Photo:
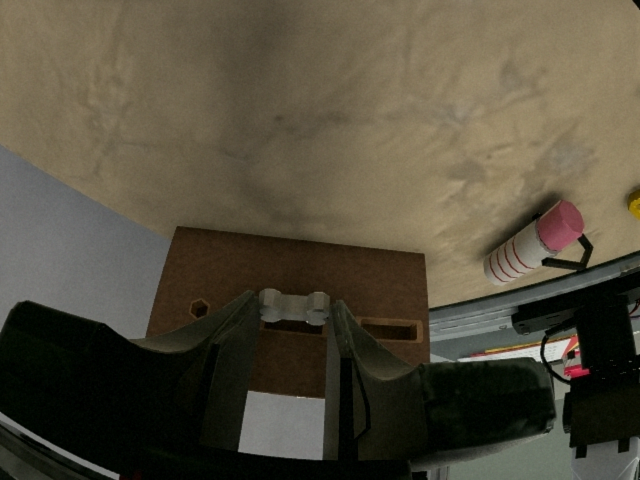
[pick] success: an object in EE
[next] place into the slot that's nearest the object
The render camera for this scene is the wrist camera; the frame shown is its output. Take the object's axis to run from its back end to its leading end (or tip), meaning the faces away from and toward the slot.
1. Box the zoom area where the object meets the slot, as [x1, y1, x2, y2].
[220, 260, 350, 390]
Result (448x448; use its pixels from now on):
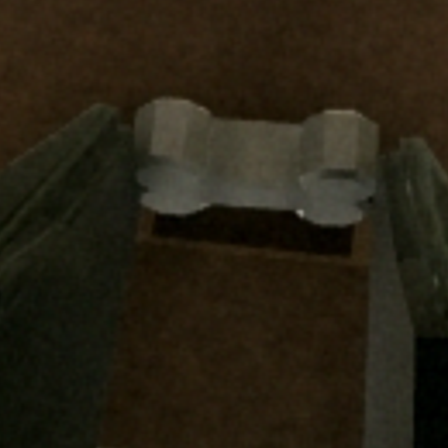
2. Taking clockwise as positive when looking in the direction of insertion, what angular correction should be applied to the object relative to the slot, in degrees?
2°
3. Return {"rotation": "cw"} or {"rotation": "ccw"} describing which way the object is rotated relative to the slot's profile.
{"rotation": "ccw"}
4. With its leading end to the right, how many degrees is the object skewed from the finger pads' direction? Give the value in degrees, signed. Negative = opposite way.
-1
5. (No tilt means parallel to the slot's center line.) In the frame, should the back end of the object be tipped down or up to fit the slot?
down
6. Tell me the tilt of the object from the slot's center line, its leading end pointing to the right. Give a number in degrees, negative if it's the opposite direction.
1
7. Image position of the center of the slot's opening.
(254, 213)
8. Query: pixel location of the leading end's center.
(254, 190)
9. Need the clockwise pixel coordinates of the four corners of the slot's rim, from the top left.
(153, 168), (362, 191), (357, 258), (144, 234)
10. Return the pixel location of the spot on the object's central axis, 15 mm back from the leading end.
(254, 143)
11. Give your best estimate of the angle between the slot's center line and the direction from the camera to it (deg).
14°
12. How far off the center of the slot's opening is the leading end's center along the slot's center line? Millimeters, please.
Can't tell exactly from nearly end-on: probably 6 to 24 mm. A side view would help.
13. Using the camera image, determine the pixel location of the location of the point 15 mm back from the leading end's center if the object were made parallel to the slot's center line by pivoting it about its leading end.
(256, 159)
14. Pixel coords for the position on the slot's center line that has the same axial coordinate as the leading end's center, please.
(255, 187)
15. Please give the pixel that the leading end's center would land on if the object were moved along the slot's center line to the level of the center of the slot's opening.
(253, 216)
